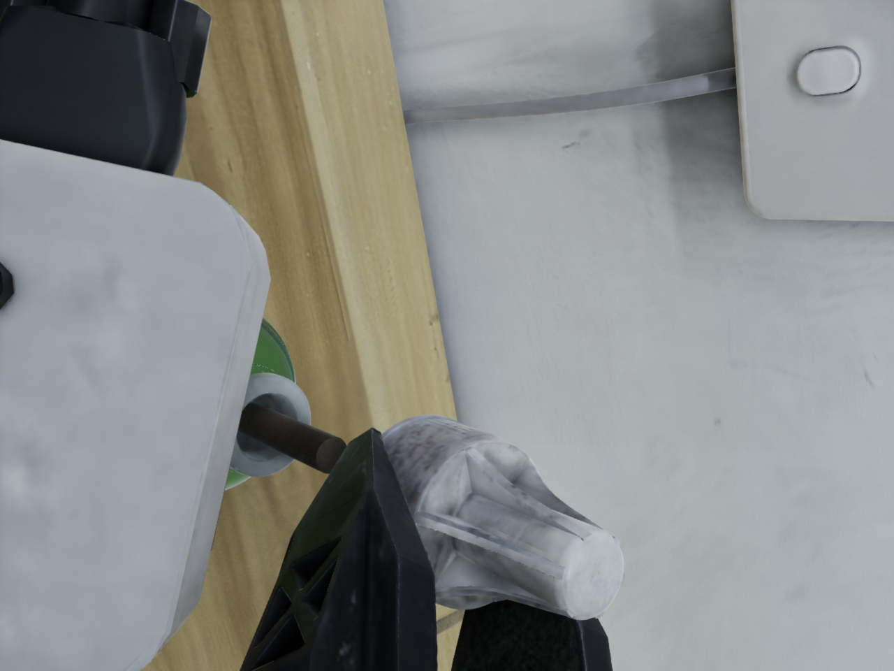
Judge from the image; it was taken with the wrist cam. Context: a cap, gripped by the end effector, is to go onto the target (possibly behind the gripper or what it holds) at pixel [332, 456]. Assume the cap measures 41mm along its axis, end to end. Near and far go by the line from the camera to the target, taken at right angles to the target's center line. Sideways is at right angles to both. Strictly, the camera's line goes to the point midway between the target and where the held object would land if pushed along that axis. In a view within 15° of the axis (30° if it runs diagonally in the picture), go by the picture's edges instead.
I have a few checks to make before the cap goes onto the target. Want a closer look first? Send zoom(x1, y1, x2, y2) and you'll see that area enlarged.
zoom(230, 321, 580, 671)
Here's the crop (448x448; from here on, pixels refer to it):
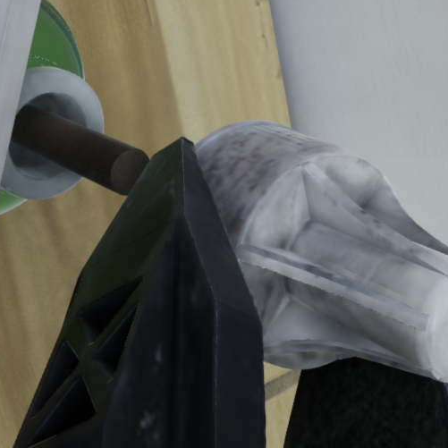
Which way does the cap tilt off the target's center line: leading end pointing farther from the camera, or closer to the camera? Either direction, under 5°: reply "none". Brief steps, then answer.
If it were straight, the cap would be seen about 45° from end-on
It's seen about 38° from end-on
Its tail end leans 45 - 38 = 7° closer to the camera, so its leading end points farther from the camera
Answer: farther
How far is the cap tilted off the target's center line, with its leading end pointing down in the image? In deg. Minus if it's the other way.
0
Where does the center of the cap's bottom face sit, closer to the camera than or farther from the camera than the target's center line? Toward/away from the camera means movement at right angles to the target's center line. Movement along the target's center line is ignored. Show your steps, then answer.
Leading end at (243, 225), target at (131, 173)
Gap along the axis ≈ 20.4 mm
Pushed straight on, it lands at (153, 183)
Its miss has a component of 24.0 px farther from the camera
Scale that way ≈ 5.41 px/mm
Offset = 24.0 / 5.41 = 4.4 mm
Answer: farther
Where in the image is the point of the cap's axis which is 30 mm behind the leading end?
(397, 295)
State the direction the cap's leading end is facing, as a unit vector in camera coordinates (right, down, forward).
[-0.58, -0.10, 0.81]
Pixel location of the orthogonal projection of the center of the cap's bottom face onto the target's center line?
(221, 214)
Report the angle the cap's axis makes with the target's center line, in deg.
7°
